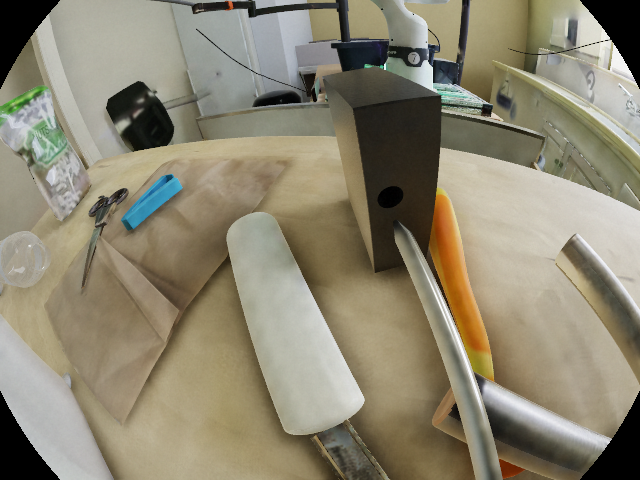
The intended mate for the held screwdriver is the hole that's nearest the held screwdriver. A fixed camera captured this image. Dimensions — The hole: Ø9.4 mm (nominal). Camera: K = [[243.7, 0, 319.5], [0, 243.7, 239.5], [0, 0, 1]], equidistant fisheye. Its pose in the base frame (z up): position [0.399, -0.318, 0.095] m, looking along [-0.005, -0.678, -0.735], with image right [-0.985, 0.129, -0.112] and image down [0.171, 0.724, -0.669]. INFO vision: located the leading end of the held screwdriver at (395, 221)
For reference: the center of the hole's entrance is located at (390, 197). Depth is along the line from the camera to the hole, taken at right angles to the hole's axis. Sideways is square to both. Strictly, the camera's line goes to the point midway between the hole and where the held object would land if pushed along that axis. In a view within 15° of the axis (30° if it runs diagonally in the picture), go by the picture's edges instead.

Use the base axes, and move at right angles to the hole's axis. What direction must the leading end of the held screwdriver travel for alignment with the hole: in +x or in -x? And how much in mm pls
+x, 1.9 mm
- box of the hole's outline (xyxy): [377, 186, 403, 208]
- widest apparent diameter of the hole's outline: 27 px
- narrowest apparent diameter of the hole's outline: 20 px

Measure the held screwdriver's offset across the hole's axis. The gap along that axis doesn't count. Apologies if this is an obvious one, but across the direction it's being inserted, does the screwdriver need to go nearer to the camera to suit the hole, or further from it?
nearer

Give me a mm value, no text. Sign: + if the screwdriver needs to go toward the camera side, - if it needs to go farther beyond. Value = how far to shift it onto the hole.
9.2

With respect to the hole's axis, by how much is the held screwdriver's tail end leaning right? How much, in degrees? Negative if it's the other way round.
1

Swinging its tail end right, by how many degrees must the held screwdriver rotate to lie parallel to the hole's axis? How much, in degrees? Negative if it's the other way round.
-1

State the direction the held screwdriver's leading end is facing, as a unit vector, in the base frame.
[0.02, -1.00, 0.01]
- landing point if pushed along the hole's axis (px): (393, 216)

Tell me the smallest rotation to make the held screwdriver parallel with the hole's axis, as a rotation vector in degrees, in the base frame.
[0, 0, -1]
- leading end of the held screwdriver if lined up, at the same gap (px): (393, 202)

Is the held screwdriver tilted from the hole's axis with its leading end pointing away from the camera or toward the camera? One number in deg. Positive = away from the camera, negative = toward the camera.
-1
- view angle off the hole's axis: 43°
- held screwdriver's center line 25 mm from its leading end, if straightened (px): (422, 279)
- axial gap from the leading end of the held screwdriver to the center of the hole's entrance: 2.5 mm
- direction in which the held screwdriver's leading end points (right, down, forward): [-0.15, -0.72, 0.67]

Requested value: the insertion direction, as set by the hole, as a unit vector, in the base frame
[0.00, -1.00, 0.00]
